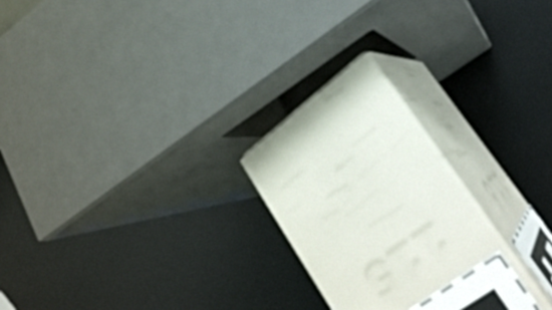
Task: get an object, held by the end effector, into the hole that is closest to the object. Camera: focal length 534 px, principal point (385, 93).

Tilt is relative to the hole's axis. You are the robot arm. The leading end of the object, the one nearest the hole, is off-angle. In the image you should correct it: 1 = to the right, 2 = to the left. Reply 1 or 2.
1

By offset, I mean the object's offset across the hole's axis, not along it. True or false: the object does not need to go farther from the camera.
True

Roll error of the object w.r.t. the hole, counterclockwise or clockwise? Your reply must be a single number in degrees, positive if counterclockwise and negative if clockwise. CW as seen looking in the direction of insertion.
6

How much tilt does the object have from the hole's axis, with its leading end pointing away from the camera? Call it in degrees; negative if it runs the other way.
0

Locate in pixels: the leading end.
(337, 104)

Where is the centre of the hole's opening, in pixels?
(330, 92)

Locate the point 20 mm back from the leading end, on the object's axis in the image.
(398, 193)

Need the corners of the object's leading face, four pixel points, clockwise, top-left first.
(236, 159), (365, 48), (421, 59), (318, 143)

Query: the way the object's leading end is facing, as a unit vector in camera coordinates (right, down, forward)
[-0.57, -0.80, 0.21]

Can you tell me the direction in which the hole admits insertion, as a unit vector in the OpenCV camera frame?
[-0.51, -0.83, 0.22]

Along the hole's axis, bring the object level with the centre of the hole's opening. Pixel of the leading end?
(331, 93)
